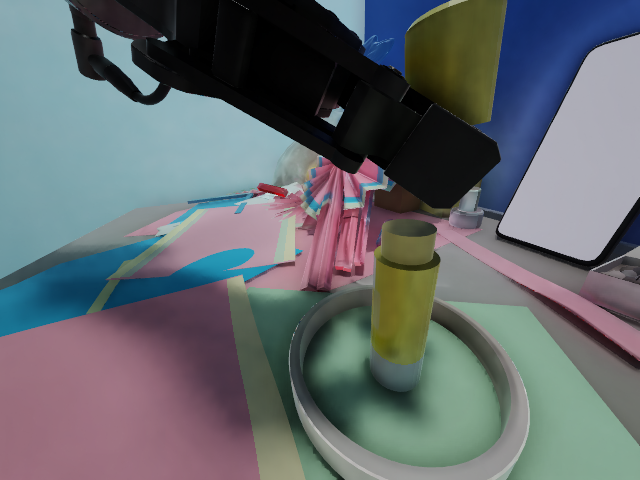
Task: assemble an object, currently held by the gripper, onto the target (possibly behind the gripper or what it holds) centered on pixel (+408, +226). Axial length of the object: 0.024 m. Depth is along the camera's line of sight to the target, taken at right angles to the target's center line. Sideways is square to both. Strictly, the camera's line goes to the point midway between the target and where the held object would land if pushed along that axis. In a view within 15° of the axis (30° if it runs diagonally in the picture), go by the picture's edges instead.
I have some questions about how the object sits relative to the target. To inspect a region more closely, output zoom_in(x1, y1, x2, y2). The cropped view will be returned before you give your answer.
zoom_in(220, 0, 570, 350)
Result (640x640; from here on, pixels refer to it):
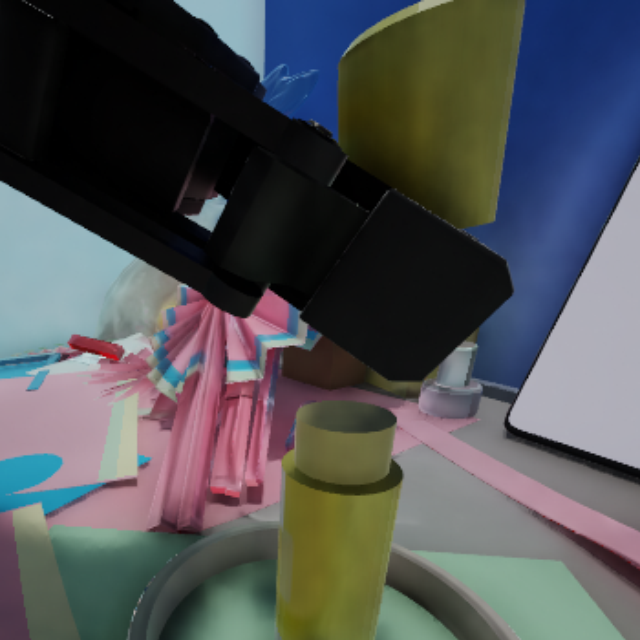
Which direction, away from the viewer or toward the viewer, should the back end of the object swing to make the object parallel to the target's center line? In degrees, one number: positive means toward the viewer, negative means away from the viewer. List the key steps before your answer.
If it were straight, the object would be seen about 92° from end-on
It's seen about 88° from end-on
Its back end leans 92 - 88 = 4° toward the viewer, so its bottom points away from the viewer
So: -4
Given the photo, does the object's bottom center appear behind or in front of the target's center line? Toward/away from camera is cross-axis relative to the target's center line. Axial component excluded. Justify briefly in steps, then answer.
Bottom at x=410, y=233, target at x=344, y=414
Gap along the axis ≈ 27.8 mm
Pushed straight on, it lands at x=385, y=405
Its miss has a component of 12.3 px away from the viewer
Scale that way ≈ 1.84 px/mm
Offset = 12.3 / 1.84 = 6.7 mm
So: behind
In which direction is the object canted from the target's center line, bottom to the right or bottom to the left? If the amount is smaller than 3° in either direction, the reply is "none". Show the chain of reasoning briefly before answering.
Bottom at x=410, y=233
20 mm back along its center line: x=421, y=67
If it were straight, that would be at x=434, y=67
The difference has a component of 14.2 px to the left
At about 8.83 px/mm, that's 14.2 / 8.83 = 1.6 mm
Its back end leans asin(1.6 / 20) = 5° that way, so its bottom points to the right
So: right
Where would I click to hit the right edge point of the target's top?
x=398, y=419
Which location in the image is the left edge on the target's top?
x=296, y=410
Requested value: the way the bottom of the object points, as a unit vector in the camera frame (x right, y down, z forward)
[0.16, 0.89, 0.42]
